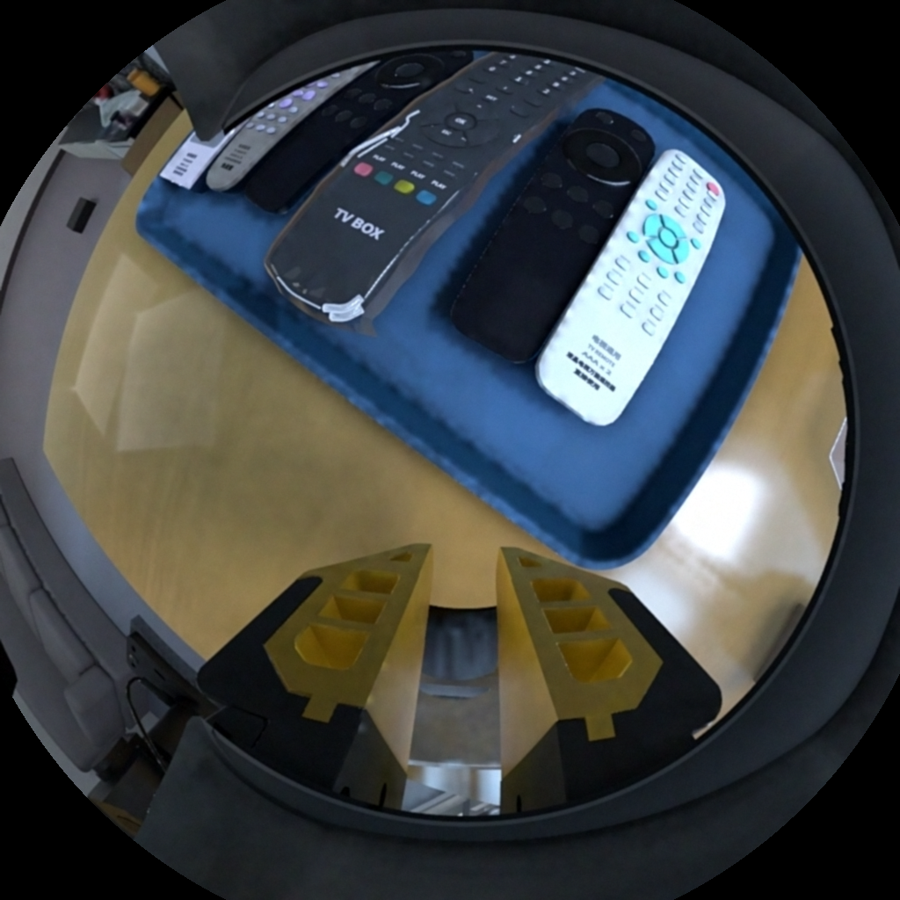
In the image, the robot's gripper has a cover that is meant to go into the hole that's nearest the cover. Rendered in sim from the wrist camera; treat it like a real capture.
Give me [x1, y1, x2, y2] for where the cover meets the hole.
[380, 560, 530, 710]
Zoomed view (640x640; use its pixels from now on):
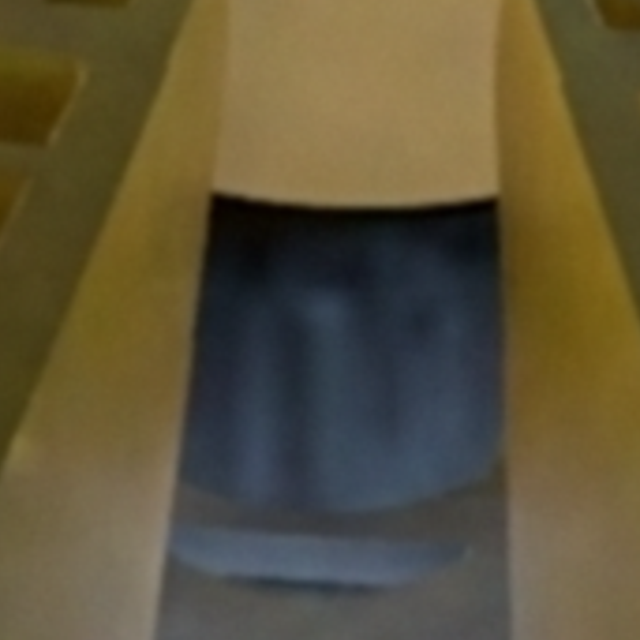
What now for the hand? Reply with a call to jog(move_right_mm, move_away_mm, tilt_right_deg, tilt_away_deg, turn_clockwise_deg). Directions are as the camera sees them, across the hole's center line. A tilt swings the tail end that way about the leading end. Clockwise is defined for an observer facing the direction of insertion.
jog(0.3, -2.1, 0, -1, 0)
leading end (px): (302, 484)
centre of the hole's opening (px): (301, 564)
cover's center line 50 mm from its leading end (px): (316, 256)
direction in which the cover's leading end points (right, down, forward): [-0.02, 0.83, 0.55]
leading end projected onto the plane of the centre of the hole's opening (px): (299, 547)
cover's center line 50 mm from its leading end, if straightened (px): (310, 265)
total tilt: 1°
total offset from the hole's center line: 2.1 mm
